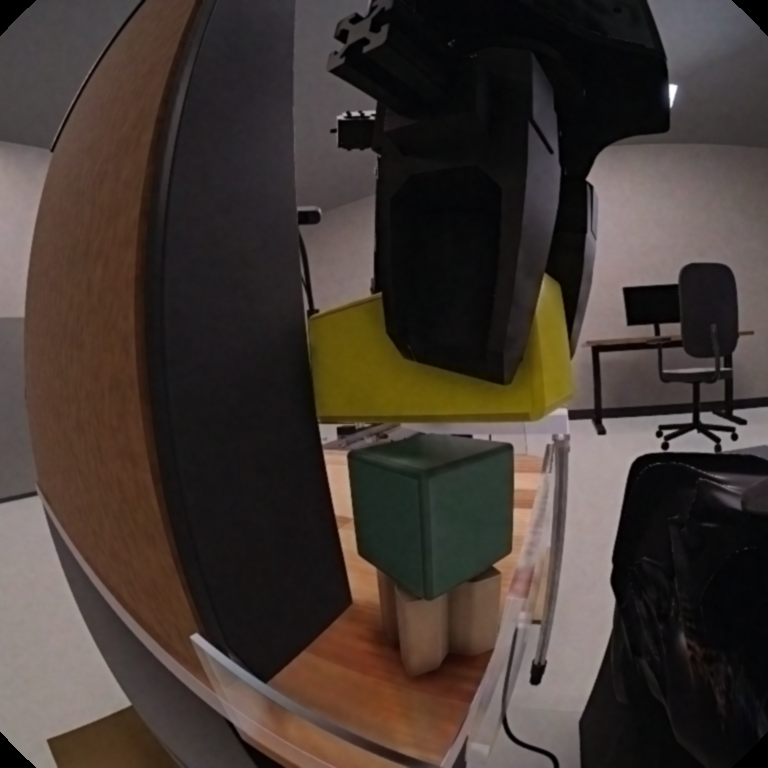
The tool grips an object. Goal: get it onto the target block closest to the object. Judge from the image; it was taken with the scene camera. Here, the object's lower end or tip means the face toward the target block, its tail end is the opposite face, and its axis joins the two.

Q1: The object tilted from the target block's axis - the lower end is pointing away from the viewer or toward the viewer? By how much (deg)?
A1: toward, 1°
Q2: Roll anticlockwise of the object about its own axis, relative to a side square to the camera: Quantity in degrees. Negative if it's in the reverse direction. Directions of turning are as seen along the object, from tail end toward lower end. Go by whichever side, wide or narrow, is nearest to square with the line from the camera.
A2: -33
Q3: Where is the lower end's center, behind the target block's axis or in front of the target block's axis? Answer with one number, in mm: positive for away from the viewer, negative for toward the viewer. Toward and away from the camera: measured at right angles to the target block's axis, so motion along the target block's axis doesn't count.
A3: 3.2
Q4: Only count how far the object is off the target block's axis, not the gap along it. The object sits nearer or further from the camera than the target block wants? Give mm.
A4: Further, 3.2 mm.
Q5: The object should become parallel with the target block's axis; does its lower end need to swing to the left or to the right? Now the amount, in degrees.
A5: left, 1°
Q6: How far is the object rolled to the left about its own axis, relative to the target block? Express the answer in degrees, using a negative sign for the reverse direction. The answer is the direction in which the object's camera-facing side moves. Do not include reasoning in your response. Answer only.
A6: -14
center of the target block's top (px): (428, 447)
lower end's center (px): (438, 414)
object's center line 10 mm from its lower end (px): (434, 373)
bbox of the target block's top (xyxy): [344, 431, 516, 472]
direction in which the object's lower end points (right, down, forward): [0.10, 0.99, 0.01]
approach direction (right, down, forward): [0.08, 1.00, 0.03]
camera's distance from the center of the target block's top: 8.5 cm
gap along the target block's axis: 7.2 mm
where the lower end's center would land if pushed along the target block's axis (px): (440, 443)
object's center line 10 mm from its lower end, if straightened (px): (435, 373)
